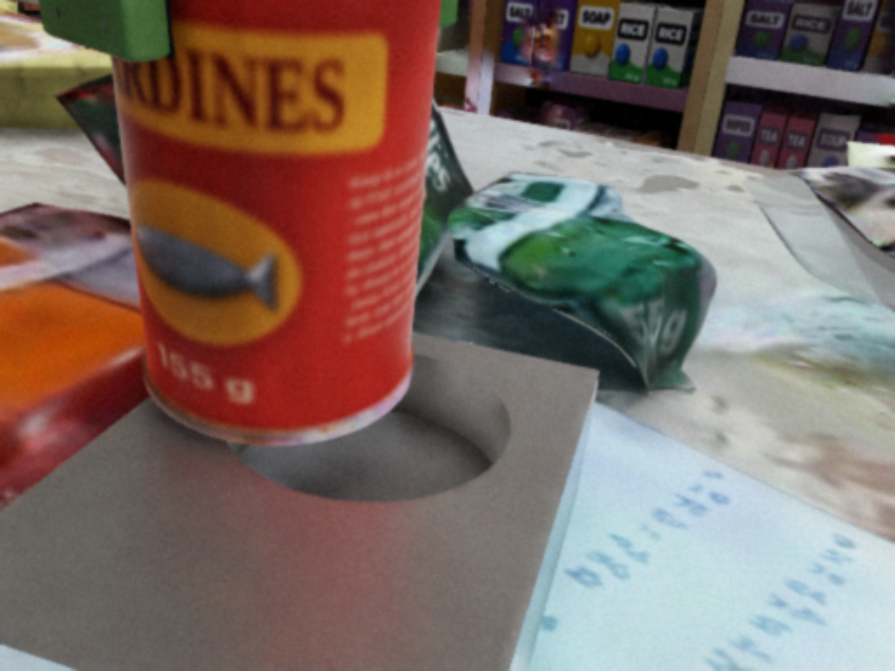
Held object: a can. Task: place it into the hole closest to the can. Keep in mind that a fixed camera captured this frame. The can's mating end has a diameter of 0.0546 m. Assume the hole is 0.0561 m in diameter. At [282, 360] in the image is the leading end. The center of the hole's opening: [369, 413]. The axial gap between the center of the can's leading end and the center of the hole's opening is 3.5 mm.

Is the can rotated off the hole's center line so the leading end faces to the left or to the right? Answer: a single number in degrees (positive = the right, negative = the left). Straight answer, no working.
-1
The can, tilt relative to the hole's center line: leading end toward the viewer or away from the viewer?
Away
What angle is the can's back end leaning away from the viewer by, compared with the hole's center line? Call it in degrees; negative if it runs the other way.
-7
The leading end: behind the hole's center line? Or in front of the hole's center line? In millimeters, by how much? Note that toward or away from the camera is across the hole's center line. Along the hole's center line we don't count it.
Behind, 15 mm
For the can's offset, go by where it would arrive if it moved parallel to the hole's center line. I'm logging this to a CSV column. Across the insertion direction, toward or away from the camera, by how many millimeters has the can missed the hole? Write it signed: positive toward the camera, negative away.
-15
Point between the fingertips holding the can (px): [273, 57]
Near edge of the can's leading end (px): [274, 448]
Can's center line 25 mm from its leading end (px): [281, 253]
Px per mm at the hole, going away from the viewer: 2.7
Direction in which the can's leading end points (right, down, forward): [-0.10, 0.83, 0.54]
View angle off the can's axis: 55°
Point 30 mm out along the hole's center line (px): [375, 271]
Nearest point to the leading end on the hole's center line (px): [370, 398]
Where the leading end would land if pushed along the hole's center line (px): [282, 375]
